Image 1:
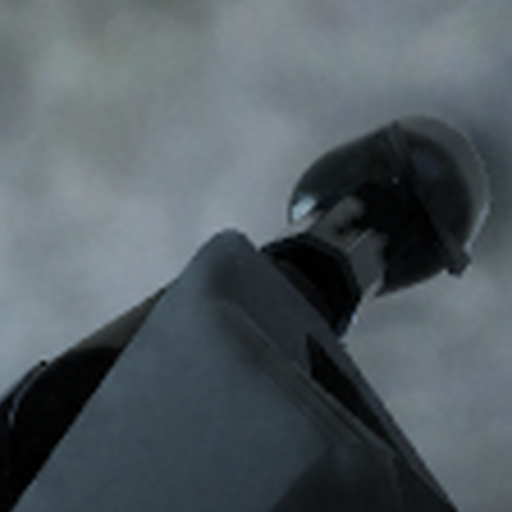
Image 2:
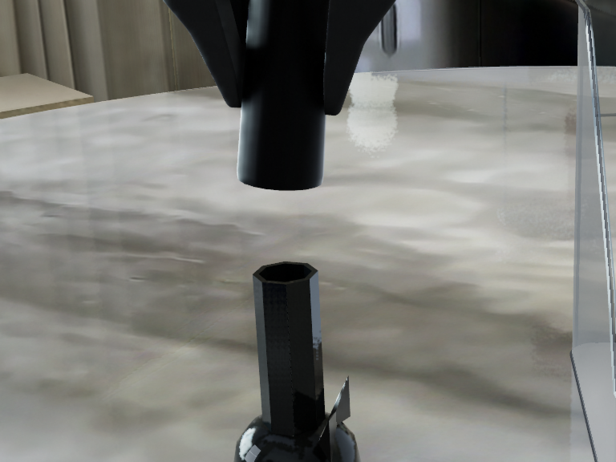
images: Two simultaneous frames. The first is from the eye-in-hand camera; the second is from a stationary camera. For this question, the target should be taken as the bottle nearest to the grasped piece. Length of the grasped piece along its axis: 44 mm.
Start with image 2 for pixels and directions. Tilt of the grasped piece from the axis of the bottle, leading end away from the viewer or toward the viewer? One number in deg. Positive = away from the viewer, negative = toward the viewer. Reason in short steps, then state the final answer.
If it were straight, the grasped piece would be seen about 74° from end-on
It's seen about 75° from end-on
Its rear end leans 75 - 74 = 1° away from the viewer, so its leading end points toward the viewer
Answer: -1

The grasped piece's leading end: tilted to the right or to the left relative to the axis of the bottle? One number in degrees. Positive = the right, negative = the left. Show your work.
Leading end at [280, 179]
30 mm back along its center line: [286, 53]
If it were straight, that would be at [272, 54]
The difference has a component of 14.7 px to the right
At about 4.33 px/mm, that's 14.7 / 4.33 = 3.4 mm
Its rear end leans asin(3.4 / 30) = 7° that way, so its leading end points to the left
Answer: -7
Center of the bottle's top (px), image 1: [302, 290]
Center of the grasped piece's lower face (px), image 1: [247, 341]
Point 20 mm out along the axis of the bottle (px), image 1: [257, 334]
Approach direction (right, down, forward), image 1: [0.32, -0.29, 0.90]
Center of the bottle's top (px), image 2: [285, 272]
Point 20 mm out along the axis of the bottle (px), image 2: [280, 194]
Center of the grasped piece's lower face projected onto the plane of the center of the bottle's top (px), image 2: [285, 271]
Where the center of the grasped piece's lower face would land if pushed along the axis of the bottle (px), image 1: [302, 288]
